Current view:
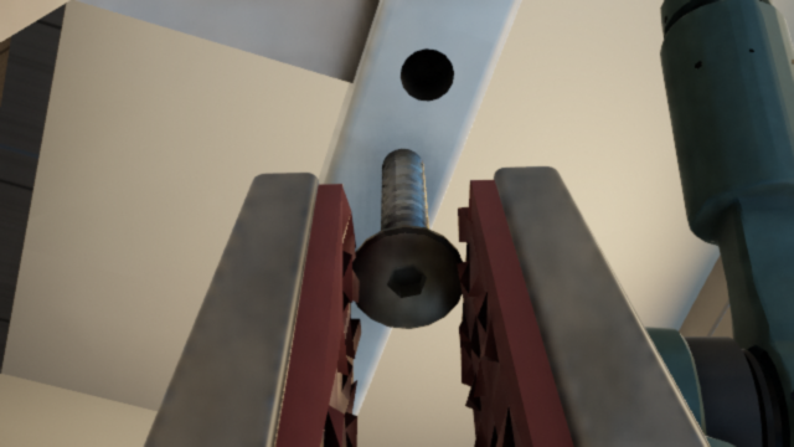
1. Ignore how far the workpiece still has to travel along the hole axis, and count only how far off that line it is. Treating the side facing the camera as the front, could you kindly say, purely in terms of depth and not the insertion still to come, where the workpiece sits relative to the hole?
Behind it
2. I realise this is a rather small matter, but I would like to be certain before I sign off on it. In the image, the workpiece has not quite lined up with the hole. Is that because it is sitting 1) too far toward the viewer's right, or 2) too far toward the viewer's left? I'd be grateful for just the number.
2
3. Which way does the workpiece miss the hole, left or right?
left
